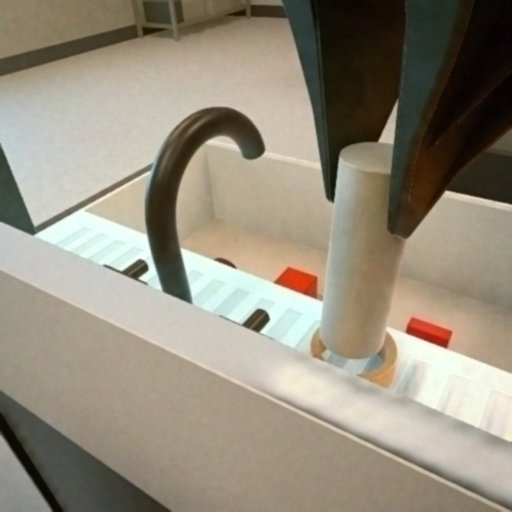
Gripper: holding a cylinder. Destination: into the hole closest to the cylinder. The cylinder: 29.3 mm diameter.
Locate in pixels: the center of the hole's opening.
(353, 346)
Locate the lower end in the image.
(351, 336)
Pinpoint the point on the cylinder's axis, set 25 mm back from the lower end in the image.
(358, 294)
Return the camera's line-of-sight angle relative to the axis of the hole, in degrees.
43
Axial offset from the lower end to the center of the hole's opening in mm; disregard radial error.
7.4 mm
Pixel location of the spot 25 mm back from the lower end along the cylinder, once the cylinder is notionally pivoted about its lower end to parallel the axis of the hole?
(354, 295)
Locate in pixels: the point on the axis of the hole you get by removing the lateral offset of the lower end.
(354, 335)
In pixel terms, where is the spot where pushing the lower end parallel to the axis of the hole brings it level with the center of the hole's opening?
(350, 347)
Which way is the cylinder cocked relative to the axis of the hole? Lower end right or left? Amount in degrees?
3° left
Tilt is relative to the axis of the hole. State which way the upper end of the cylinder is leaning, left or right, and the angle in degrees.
Right, 3 degrees
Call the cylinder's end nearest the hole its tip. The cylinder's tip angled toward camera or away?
toward
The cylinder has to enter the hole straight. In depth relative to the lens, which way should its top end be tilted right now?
Toward the lens
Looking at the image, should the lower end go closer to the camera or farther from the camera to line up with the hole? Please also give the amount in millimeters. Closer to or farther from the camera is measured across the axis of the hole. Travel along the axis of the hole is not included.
1.1 mm farther
